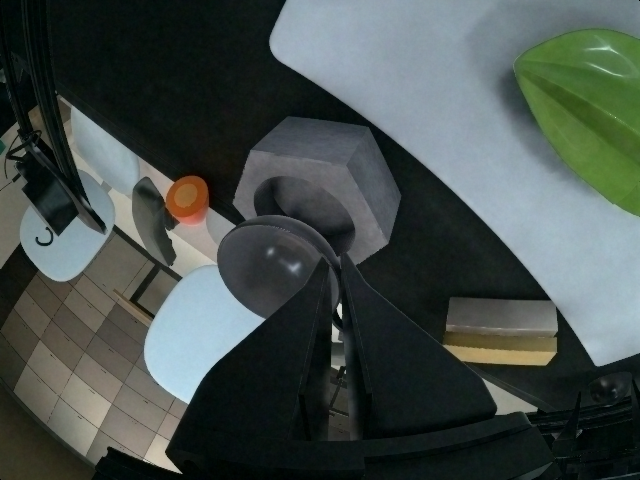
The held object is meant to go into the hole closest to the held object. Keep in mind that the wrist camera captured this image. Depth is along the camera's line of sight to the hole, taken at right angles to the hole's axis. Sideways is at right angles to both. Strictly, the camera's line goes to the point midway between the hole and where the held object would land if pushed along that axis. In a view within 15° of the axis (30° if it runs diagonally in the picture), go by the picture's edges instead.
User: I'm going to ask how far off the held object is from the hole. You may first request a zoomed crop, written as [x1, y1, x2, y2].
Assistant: [190, 130, 400, 340]
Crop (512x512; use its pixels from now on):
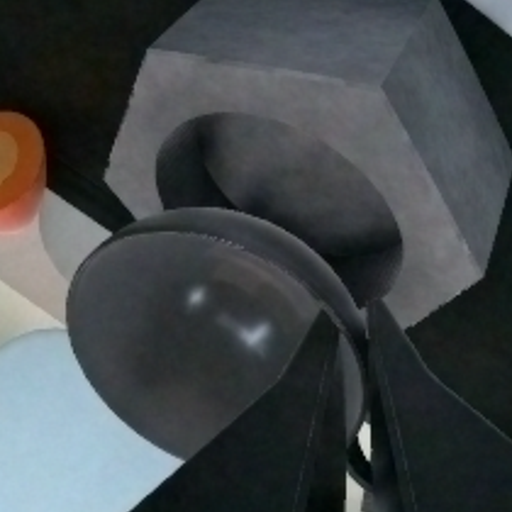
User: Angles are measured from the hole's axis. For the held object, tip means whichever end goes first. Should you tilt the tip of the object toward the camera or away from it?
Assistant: toward
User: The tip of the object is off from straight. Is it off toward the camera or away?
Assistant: away
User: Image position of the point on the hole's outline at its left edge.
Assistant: (156, 155)
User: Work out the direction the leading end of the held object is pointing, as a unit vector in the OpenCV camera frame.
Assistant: [0.26, -0.54, 0.80]
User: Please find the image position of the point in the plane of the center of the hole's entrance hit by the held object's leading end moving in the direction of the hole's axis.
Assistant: (270, 261)
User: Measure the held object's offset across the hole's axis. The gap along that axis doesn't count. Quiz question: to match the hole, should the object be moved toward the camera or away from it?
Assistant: Toward it
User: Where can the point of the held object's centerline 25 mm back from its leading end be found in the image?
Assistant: (208, 366)
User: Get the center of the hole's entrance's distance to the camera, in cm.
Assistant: 11.9 cm
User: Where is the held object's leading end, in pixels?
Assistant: (259, 279)
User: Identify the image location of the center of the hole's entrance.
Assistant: (272, 223)
